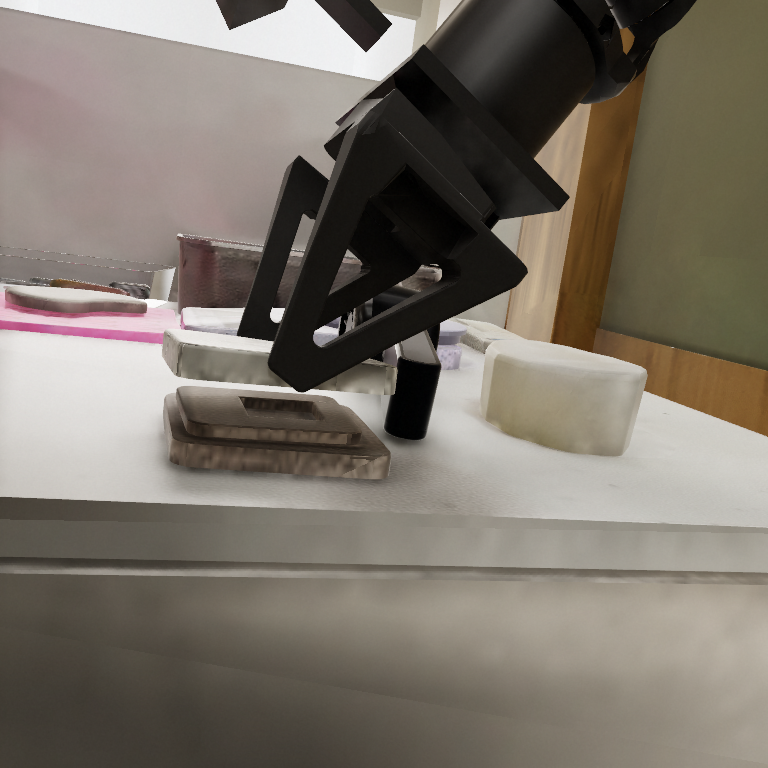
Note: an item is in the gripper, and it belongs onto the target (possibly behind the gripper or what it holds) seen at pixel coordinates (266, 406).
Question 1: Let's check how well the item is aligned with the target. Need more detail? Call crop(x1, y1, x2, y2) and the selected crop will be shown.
crop(100, 150, 550, 600)
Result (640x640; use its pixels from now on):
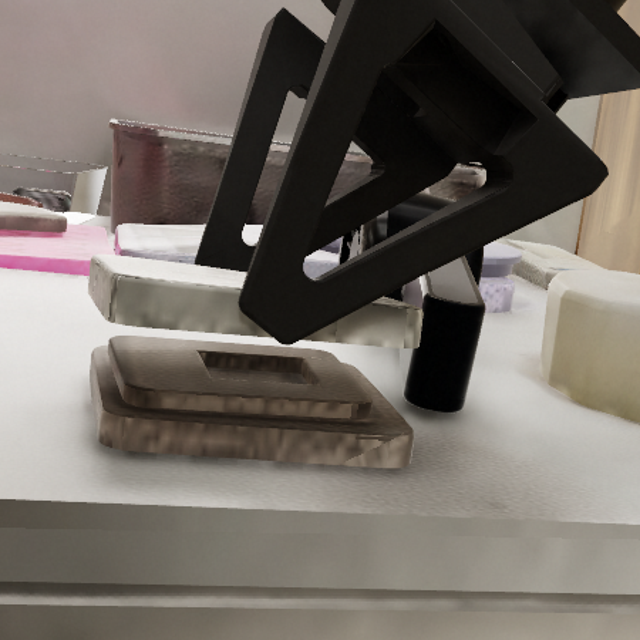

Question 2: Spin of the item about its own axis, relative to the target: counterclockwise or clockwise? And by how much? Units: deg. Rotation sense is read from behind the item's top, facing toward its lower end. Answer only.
Counterclockwise, 4 degrees

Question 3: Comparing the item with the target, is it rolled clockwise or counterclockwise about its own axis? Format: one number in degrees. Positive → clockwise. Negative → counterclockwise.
-4

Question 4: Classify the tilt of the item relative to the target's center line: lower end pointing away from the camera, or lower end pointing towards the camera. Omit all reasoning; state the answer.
Towards

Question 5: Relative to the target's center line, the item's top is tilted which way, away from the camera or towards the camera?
Away

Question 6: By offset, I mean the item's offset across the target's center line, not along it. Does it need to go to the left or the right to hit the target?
left

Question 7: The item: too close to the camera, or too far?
Too close

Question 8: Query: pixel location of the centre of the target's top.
(236, 364)

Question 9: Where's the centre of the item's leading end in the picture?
(253, 318)

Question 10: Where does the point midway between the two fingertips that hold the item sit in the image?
(233, 302)

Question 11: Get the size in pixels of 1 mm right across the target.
3.6

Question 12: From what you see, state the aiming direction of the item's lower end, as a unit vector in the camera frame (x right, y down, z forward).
[-0.11, 0.99, 0.10]

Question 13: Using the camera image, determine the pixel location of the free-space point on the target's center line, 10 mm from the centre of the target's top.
(240, 329)

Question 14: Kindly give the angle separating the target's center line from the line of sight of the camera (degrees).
77 degrees

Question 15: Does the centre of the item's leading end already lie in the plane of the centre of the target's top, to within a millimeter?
No

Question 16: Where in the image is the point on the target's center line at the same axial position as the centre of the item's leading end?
(243, 300)

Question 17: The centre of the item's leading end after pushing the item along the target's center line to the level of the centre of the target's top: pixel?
(245, 388)
